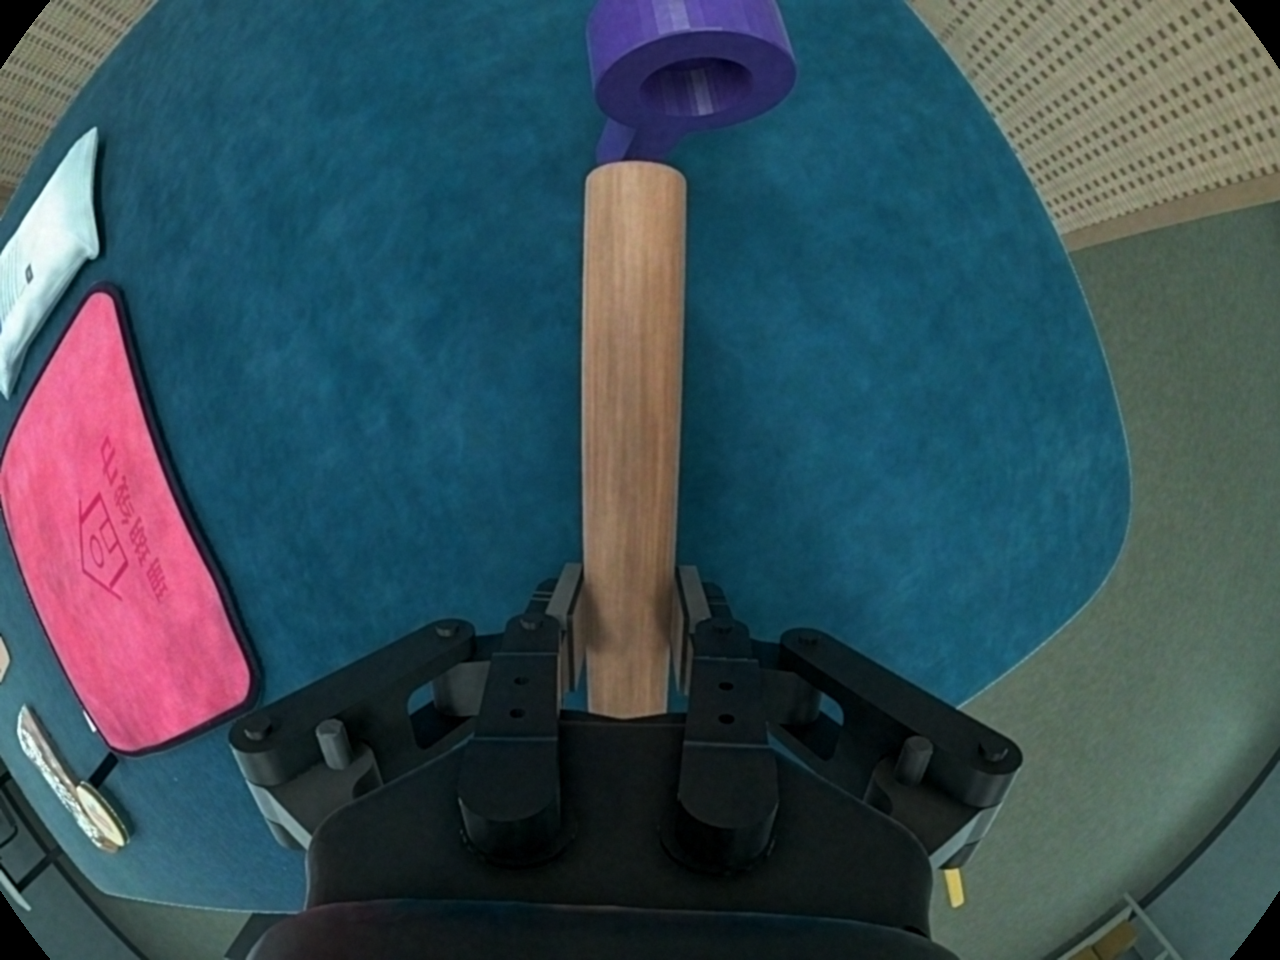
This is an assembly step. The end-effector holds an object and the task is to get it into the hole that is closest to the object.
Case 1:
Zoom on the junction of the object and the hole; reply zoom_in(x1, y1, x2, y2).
zoom_in(460, 30, 1010, 580)
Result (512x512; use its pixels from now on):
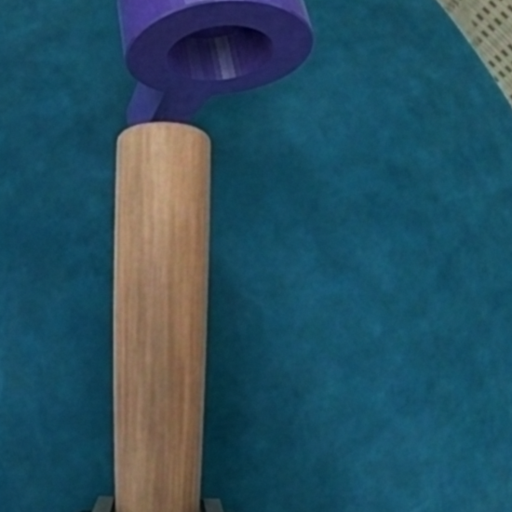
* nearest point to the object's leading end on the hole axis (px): [234, 124]
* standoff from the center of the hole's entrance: 24 mm
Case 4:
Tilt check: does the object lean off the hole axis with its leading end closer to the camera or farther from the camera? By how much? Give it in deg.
closer, 5°
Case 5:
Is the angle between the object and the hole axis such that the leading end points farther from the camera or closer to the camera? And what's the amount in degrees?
closer, 5°
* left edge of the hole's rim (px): [166, 62]
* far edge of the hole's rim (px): [221, 79]
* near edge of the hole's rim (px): [218, 25]
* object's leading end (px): [164, 133]
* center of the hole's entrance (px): [220, 54]
